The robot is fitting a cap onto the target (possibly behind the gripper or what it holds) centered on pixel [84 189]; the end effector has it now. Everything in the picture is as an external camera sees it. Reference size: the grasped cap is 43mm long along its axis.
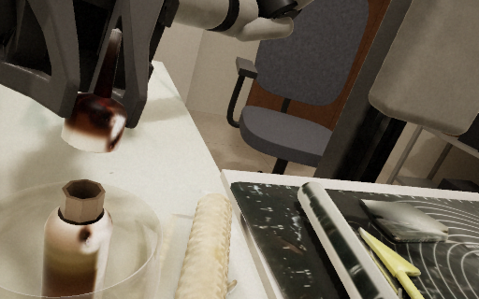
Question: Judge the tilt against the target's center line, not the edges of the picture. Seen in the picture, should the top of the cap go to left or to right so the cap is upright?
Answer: left
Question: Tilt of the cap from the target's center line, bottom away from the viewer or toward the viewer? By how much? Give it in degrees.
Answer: 7° toward
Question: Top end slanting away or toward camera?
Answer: away
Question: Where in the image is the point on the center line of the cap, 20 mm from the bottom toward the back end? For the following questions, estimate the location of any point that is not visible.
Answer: (102, 93)
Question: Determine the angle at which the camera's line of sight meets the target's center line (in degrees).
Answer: 55
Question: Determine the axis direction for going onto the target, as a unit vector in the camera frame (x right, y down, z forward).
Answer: [-0.29, 0.88, 0.39]
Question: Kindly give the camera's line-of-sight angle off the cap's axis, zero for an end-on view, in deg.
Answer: 70
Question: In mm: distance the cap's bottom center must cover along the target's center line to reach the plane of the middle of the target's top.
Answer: 20.9 mm
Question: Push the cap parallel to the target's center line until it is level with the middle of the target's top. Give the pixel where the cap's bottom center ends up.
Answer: (85, 189)
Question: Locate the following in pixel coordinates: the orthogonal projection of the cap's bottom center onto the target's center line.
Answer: (89, 143)
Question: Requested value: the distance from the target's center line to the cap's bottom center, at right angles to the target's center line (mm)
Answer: 0.4
